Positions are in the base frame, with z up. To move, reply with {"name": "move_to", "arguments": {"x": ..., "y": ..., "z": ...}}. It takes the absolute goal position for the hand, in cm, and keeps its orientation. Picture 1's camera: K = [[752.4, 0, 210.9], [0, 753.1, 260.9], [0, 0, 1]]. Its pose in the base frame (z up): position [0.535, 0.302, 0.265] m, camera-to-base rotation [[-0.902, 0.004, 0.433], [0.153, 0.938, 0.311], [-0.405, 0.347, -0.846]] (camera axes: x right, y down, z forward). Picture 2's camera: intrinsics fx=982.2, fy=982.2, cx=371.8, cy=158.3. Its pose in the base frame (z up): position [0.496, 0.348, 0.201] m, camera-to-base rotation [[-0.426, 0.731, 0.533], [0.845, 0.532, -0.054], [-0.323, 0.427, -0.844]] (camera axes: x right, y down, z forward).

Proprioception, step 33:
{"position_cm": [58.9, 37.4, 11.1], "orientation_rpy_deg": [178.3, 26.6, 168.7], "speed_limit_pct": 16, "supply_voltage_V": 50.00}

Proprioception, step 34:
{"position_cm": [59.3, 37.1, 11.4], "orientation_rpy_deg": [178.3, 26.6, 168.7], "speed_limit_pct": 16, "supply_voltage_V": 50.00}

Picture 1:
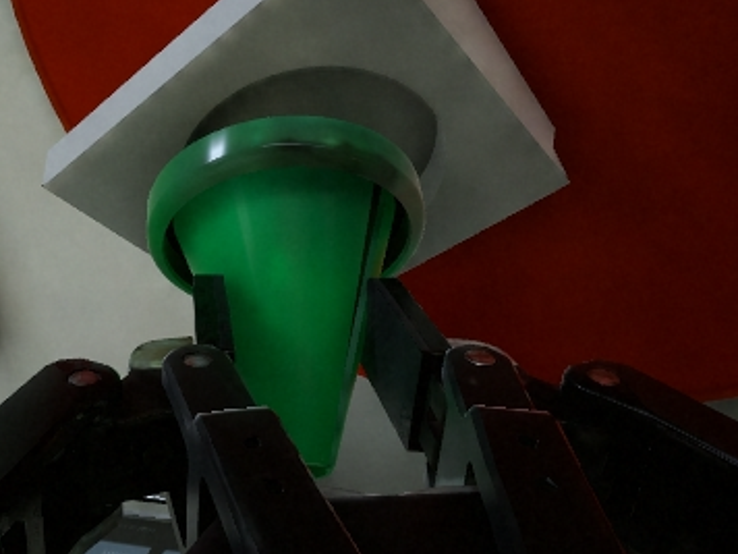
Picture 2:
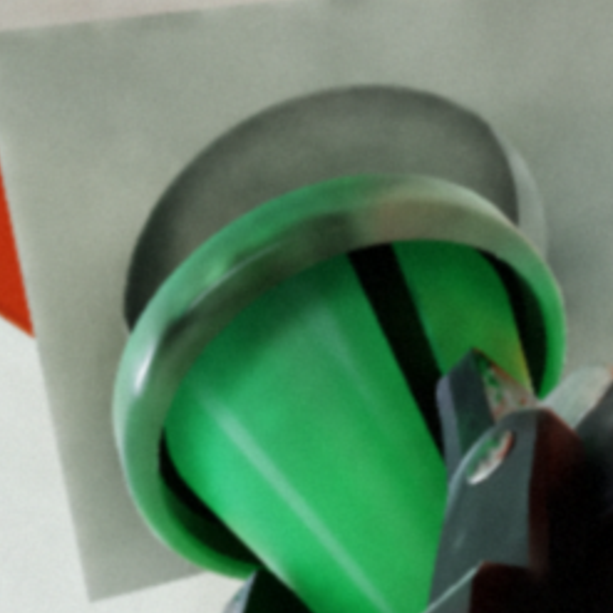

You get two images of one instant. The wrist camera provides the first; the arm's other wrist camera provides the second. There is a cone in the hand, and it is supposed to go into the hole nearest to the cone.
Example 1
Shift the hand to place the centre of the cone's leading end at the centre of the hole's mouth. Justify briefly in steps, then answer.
Now at [59.3, 37.1, 11.4]
Move by [-0.5, -0.5, -1.1]
x: 59.3 - 0.5 = 58.8
y: 37.1 - 0.5 = 36.6
z: 11.4 - 1.1 = 10.3
Answer: {"name": "move_to", "arguments": {"x": 58.8, "y": 36.6, "z": 10.3}}
